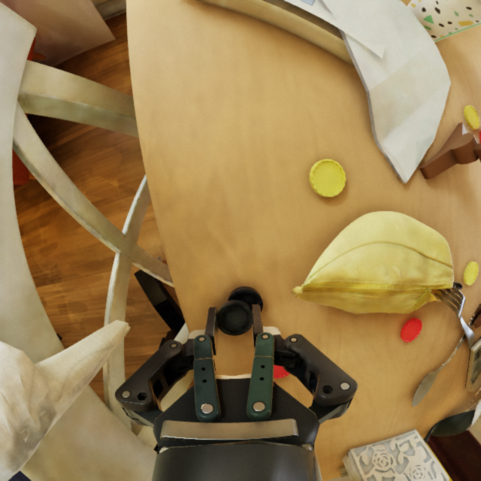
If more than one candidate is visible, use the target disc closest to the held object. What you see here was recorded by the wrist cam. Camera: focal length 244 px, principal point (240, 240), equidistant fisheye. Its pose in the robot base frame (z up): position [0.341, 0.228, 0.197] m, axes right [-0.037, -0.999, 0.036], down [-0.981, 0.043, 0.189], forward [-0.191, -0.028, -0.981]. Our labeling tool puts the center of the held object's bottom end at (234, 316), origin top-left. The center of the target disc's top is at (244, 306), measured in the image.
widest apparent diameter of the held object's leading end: 37 px
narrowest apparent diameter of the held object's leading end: 32 px
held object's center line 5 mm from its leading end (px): (234, 319)
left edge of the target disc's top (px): (226, 307)
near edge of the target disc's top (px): (243, 289)
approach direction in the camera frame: [-0.04, -0.19, 0.98]
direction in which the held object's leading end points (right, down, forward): [-0.05, -0.19, 0.98]
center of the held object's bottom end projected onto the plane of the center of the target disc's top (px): (234, 314)
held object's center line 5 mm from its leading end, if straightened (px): (234, 319)

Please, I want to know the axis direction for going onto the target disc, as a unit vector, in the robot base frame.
[0.00, 0.00, -1.00]

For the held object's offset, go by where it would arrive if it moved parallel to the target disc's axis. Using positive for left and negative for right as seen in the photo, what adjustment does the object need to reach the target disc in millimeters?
-9.3 mm

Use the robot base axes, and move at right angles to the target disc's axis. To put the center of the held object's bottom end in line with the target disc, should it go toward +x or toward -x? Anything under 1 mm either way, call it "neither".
+x

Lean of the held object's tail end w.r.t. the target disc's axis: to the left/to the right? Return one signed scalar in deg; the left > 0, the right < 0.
-1

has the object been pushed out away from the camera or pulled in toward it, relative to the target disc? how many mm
pushed out away from the camera, 7.6 mm

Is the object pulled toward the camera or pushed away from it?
pushed

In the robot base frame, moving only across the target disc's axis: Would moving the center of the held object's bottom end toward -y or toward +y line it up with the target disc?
-y
